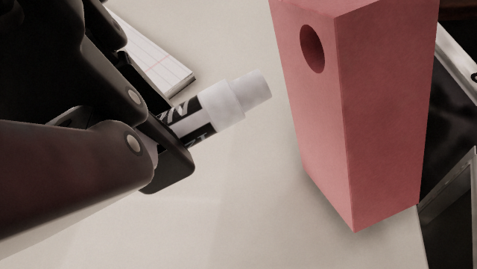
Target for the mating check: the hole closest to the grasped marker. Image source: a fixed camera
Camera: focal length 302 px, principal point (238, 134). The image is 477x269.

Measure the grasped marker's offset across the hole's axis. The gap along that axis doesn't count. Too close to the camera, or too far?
Too far.
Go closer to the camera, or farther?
Closer.
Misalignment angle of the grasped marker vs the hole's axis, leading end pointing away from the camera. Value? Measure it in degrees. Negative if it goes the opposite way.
-6
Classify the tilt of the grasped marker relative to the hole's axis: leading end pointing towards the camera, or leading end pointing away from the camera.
towards
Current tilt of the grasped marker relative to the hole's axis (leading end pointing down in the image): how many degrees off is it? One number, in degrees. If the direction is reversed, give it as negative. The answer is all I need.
-6
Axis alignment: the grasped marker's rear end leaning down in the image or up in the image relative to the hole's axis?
down
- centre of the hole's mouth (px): (311, 49)
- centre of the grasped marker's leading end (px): (264, 83)
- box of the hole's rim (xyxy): [299, 24, 324, 73]
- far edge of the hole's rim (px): (302, 53)
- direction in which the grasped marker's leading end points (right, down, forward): [0.88, -0.47, -0.04]
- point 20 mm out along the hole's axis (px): (260, 69)
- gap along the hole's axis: 19 mm
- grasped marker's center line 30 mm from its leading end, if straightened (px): (190, 113)
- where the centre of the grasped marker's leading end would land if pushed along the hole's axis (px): (310, 64)
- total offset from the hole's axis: 8 mm
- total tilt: 9°
